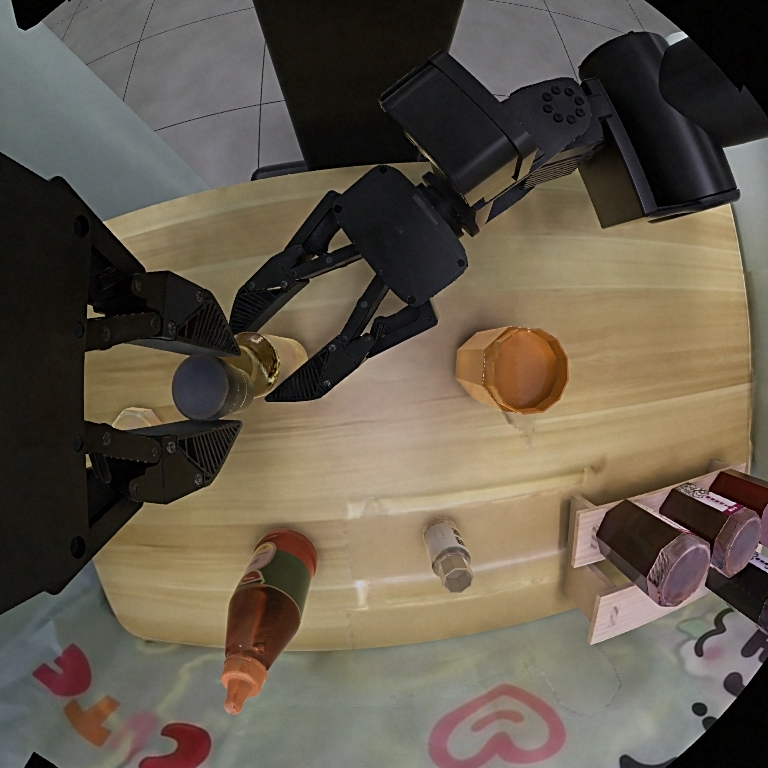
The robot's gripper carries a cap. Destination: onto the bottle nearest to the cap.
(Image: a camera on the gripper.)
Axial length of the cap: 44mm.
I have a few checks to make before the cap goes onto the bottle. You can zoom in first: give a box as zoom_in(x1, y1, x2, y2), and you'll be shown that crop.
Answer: zoom_in(160, 310, 300, 450)
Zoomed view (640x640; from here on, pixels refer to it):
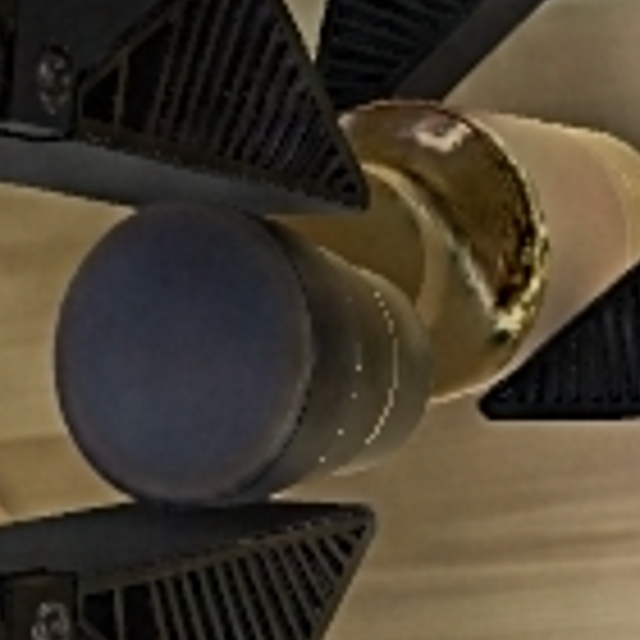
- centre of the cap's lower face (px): [340, 370]
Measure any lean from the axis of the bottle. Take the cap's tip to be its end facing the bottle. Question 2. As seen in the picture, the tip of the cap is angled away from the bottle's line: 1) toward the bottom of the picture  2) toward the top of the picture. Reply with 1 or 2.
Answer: 1
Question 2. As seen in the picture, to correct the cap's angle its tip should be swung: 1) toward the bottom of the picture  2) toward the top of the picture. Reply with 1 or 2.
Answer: 2
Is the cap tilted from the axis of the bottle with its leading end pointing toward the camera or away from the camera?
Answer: toward
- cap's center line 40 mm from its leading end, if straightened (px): [218, 406]
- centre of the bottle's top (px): [336, 260]
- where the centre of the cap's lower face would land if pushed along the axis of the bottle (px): [352, 366]
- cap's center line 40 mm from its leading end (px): [196, 359]
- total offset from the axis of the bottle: 14 mm
